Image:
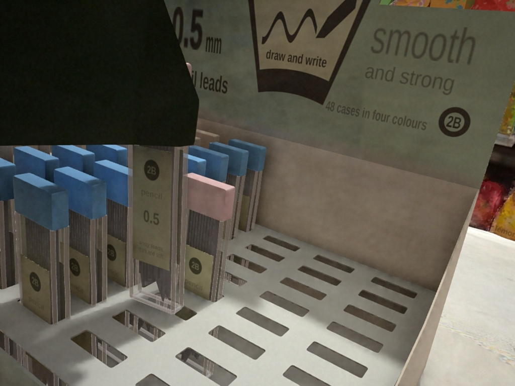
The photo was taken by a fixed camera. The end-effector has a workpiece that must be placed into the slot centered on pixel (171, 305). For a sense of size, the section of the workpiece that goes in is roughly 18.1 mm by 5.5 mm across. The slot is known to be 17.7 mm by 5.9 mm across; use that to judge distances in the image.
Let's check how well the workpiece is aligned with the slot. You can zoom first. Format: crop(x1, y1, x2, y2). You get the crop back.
crop(10, 96, 300, 386)
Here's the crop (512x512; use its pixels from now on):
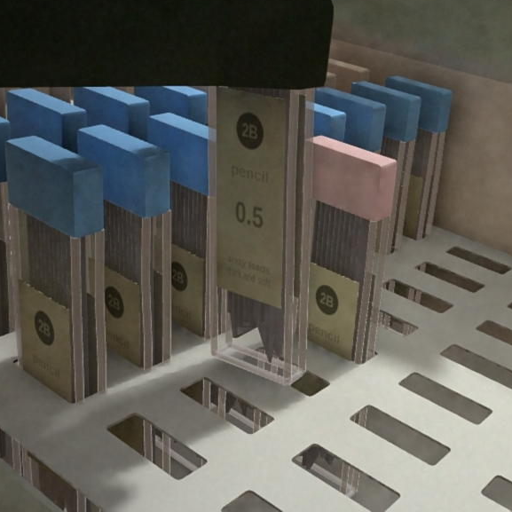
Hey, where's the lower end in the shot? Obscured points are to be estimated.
[257, 365]
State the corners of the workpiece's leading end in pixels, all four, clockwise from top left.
[208, 356], [229, 344], [307, 374], [287, 388]
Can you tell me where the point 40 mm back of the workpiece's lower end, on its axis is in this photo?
[260, 149]
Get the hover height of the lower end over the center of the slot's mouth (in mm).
2.2 mm
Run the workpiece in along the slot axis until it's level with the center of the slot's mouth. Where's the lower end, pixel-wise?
[256, 375]
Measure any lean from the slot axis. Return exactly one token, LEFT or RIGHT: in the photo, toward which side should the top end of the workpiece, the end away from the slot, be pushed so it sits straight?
RIGHT
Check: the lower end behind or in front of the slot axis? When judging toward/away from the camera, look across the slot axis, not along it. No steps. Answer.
in front
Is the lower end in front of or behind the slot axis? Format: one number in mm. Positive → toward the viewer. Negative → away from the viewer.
1.7
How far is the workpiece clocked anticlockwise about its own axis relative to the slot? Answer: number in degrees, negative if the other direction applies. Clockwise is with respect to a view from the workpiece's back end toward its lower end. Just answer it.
5
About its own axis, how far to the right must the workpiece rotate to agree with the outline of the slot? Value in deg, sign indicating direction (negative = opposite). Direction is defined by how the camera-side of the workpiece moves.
-5
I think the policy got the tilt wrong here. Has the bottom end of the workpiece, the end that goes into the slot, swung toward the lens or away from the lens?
toward
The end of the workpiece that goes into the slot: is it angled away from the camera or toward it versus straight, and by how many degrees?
Toward the camera, 3°
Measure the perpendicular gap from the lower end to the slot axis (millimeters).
5.3 mm
